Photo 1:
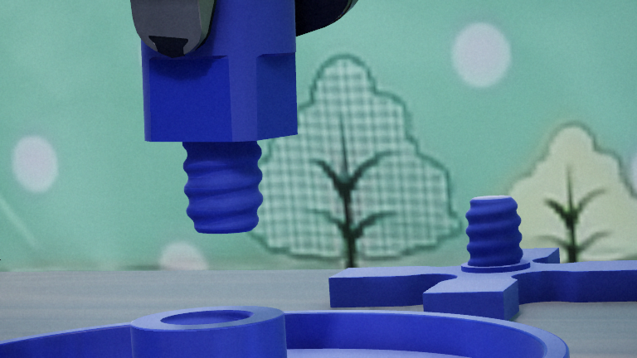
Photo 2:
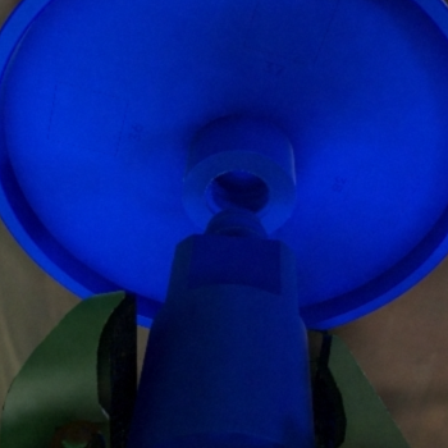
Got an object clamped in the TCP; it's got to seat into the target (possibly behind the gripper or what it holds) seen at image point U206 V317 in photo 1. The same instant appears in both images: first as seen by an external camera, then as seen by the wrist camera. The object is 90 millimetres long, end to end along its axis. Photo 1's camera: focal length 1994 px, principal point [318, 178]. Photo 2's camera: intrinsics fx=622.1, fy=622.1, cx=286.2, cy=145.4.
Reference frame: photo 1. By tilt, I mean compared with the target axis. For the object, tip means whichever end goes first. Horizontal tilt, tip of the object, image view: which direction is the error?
Left
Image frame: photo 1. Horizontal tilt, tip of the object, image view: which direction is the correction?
Right
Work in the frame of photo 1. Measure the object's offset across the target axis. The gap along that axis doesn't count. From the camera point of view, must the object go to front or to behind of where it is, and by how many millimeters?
To behind, 2.8 mm
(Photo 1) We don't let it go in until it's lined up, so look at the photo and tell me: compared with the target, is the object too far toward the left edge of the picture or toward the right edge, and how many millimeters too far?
Toward the right edge, 7.1 mm
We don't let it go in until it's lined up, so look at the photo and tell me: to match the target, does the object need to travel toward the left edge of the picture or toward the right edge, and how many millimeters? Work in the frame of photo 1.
Toward the left edge, 7.1 mm
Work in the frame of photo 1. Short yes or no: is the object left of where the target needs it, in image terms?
No
